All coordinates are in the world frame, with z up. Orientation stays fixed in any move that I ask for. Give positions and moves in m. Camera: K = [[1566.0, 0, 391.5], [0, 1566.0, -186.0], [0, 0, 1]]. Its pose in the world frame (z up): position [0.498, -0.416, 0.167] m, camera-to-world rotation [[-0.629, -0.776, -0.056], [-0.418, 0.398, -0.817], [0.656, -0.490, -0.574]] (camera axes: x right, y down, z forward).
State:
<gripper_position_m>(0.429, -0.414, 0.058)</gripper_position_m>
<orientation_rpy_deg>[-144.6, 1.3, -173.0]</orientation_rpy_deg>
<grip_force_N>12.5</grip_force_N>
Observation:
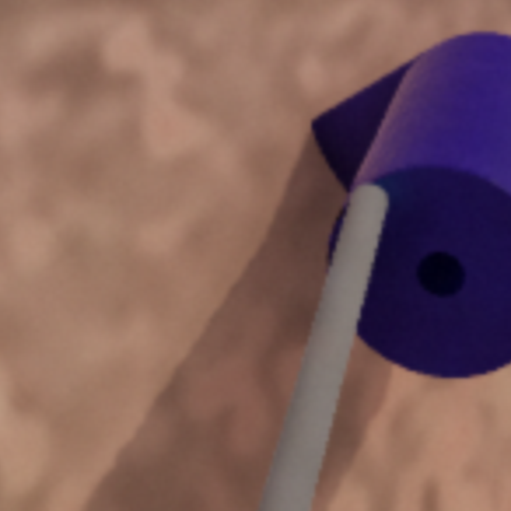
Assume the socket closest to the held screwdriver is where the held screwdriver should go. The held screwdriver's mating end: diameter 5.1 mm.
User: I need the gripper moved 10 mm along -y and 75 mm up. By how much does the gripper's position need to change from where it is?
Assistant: (0.000, -0.010, 0.075)
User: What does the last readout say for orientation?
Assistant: [-144.6, 1.3, -173.0]
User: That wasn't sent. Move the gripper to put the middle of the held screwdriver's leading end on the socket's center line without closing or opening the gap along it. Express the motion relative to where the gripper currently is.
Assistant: (-0.015, 0.000, 0.000)
